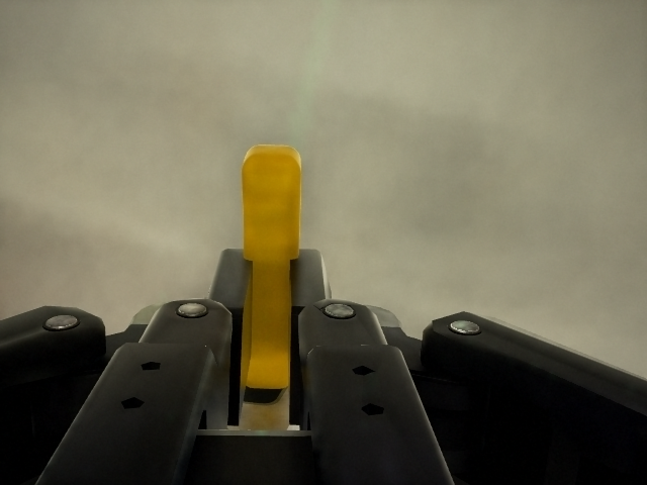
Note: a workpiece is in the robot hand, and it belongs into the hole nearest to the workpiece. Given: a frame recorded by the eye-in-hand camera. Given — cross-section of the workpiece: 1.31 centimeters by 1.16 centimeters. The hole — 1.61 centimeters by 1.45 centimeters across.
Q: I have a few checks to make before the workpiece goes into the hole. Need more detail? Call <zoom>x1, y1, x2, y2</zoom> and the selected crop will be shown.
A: <zoom>100, 140, 390, 430</zoom>
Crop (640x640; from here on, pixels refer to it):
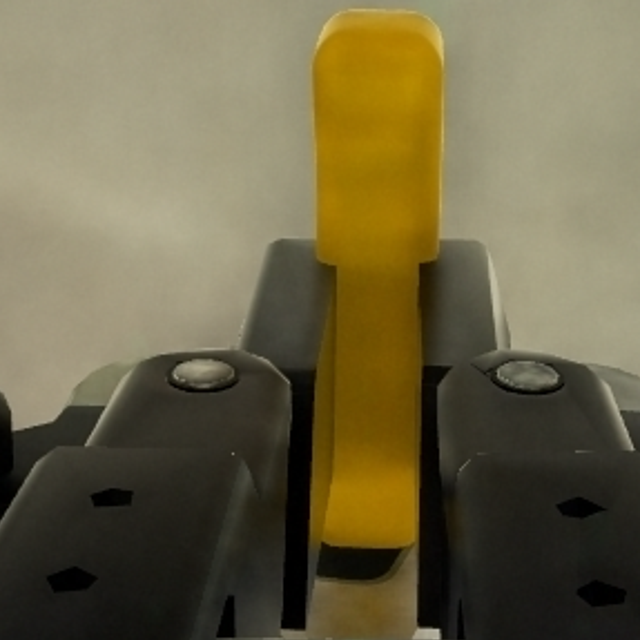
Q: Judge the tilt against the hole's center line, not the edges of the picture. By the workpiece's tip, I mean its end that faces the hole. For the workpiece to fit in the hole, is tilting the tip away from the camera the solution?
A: No
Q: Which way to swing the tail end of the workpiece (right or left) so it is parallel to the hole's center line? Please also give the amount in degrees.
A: right, 1°
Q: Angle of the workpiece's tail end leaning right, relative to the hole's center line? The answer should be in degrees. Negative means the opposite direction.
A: -1
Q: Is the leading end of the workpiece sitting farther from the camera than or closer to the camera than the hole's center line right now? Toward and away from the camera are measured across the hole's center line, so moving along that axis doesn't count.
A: farther
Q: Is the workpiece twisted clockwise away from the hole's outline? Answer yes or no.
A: No
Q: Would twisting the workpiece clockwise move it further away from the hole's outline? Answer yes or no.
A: No
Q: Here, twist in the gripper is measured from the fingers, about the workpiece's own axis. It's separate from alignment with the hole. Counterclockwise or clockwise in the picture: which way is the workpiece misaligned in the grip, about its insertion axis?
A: clockwise
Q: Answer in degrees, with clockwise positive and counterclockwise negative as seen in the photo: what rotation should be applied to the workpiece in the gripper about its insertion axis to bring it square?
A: -3°
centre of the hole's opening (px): (331, 542)
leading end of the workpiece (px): (371, 525)
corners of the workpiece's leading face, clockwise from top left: (327, 491), (424, 495), (418, 561), (314, 556)
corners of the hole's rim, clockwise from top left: (286, 504), (421, 520), (381, 585), (235, 566)
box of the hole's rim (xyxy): [235, 504, 421, 585]
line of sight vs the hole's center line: 66°
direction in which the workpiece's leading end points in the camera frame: [-0.04, 0.91, 0.40]
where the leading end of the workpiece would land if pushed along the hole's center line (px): (370, 539)
